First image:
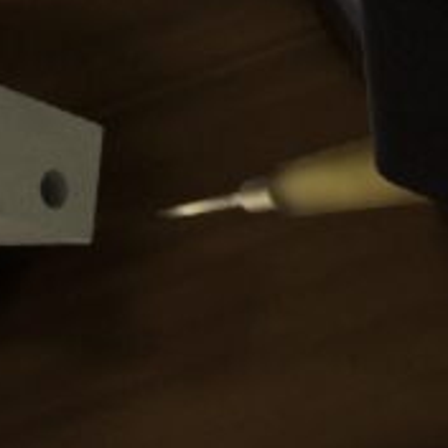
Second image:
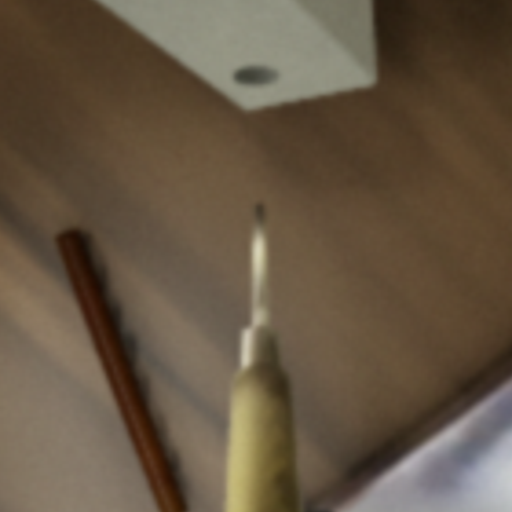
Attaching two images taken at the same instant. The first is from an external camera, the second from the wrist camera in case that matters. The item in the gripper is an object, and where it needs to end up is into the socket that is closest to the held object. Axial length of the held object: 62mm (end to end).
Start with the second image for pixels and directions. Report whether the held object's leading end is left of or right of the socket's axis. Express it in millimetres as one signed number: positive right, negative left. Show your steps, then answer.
Leading end at (259, 202), socket at (256, 76)
Gap along the axis ≈ 13.2 mm
Pushed straight in, it lands at (256, 98)
Its miss has a component of 0.0 px right
Scale that way ≈ 8.37 px/mm
Offset = 0.0 / 8.37 = 0.0 mm
So: 0.0
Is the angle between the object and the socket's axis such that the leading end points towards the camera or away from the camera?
away
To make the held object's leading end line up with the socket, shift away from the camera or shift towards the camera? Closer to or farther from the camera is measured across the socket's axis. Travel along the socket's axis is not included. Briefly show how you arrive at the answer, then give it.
The second image: leading end at (259, 202), socket at (256, 76)
The first image: leading end at (156, 215), socket at (54, 189)
Let g be the gap along the axis, d the offset away from the second image's camera, and s the offset to the right in the second image
s ≈ 0.0 mm
In the second image it looks 14.9 mm out along the axis: 0.92 g + 0.4 d = 14.9
In the first image it looks 4.4 mm across the axis (down is positive): 0.65 d - 0.76 s = 4.4
Solving: g = 13.3 mm, d = 6.8 mm
So: towards
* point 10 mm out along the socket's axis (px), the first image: (110, 185)
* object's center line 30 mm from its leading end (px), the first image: (342, 178)
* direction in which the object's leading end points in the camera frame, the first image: [-0.57, 0.20, 0.79]
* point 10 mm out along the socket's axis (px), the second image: (258, 156)
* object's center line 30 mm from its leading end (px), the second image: (263, 447)
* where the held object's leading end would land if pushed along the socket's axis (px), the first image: (81, 218)
